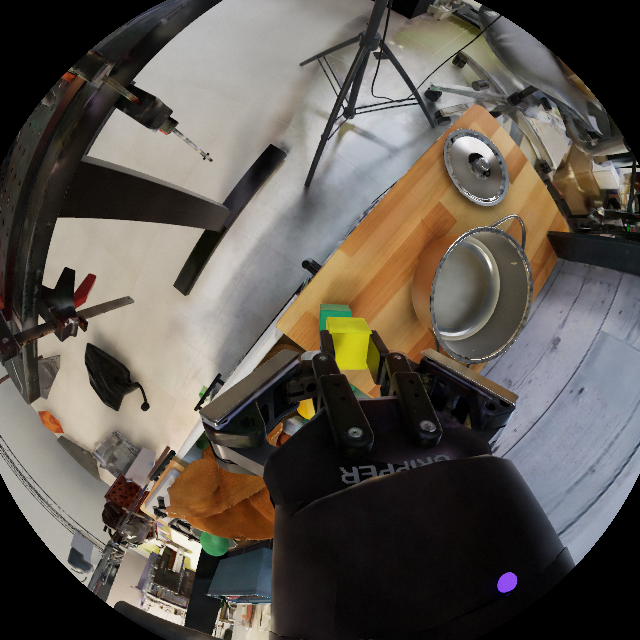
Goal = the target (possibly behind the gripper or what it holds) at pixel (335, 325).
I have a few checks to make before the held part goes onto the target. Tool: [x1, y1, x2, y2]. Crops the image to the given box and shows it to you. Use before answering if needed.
[300, 280, 400, 380]
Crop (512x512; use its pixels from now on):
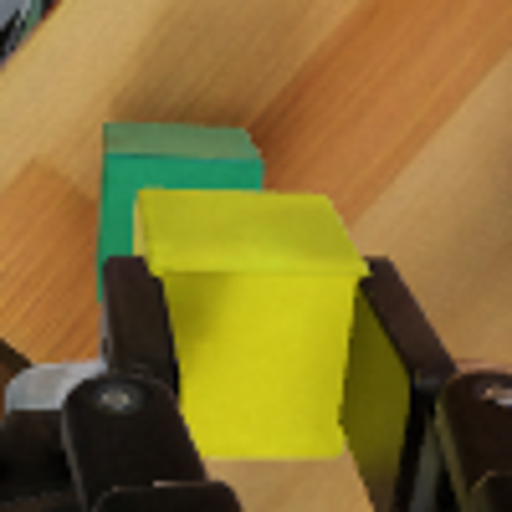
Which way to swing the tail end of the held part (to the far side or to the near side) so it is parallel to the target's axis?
Near side
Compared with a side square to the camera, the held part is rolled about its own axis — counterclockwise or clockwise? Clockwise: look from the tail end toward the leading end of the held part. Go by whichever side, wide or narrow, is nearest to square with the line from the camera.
Clockwise
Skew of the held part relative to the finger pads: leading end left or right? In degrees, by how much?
0 degrees
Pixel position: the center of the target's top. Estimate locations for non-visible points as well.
[179, 235]
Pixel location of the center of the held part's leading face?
[225, 277]
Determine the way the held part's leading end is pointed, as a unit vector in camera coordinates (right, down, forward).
[-0.04, -0.36, 0.93]
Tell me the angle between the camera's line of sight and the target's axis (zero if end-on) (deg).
18 degrees
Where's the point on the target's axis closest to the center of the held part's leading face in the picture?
[196, 304]
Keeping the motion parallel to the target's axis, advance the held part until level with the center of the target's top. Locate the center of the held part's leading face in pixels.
[204, 212]
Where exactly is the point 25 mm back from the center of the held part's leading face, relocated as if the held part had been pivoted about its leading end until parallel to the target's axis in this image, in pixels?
[244, 338]
